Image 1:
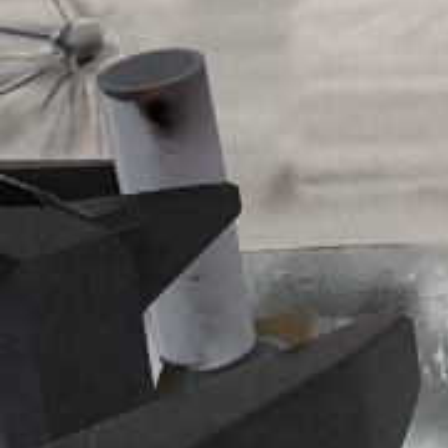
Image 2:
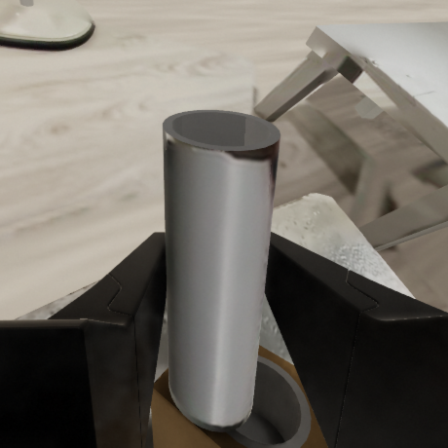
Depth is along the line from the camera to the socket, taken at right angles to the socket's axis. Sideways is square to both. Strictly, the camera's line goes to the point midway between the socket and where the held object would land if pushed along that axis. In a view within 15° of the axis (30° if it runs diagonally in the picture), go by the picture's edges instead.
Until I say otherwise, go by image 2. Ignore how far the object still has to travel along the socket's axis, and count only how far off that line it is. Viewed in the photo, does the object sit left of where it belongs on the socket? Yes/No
Yes

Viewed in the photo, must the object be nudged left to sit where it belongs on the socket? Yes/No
No
